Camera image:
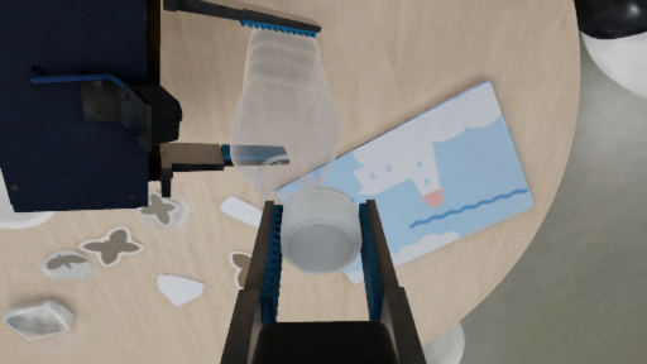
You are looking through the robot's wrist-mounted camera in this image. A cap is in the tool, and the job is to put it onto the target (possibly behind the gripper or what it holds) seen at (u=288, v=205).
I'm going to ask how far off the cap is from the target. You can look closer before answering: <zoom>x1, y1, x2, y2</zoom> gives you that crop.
<zoom>220, 130, 400, 310</zoom>
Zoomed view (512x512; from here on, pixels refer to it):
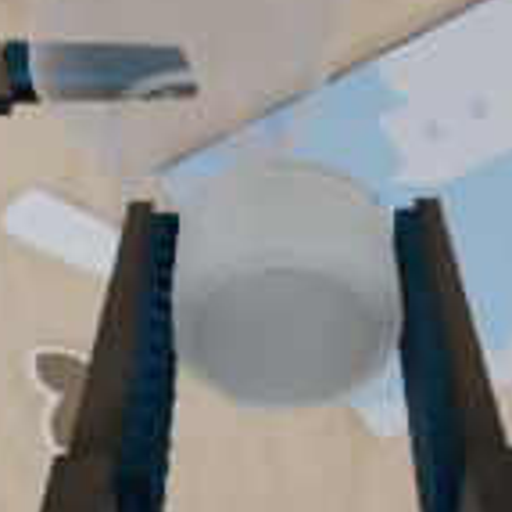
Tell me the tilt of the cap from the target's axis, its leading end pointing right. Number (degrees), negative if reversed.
+5.2
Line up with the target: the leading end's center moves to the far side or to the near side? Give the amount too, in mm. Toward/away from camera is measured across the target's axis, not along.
3.9 mm to the far side
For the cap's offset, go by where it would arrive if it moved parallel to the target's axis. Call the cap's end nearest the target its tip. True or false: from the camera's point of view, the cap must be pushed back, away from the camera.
True
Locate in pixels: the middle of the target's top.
x=193, y=214
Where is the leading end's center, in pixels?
x=284, y=237
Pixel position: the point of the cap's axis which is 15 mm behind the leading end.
x=284, y=305
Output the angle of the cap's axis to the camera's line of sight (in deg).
39.2
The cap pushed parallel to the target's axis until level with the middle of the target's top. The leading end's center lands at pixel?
x=276, y=187
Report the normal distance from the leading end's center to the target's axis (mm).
14.5
